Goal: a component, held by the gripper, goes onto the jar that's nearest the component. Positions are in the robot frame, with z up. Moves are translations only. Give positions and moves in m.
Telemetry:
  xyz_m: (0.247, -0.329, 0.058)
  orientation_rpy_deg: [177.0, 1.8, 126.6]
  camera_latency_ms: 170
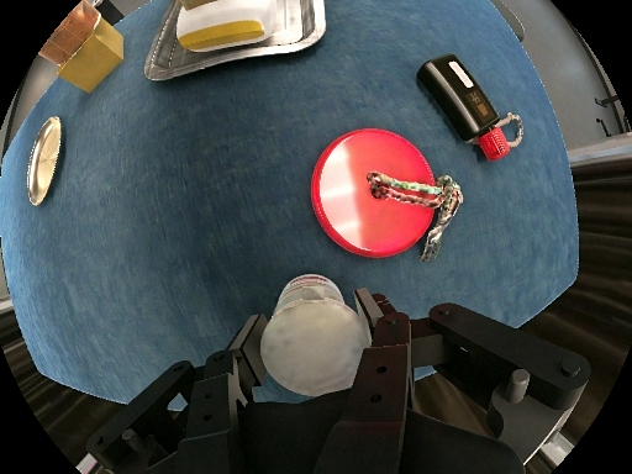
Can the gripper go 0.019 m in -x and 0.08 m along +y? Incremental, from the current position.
(-0.019, 0.080, 0.000)
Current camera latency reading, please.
170 ms
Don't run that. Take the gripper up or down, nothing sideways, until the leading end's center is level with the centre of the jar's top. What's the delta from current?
(0.000, 0.000, -0.024)
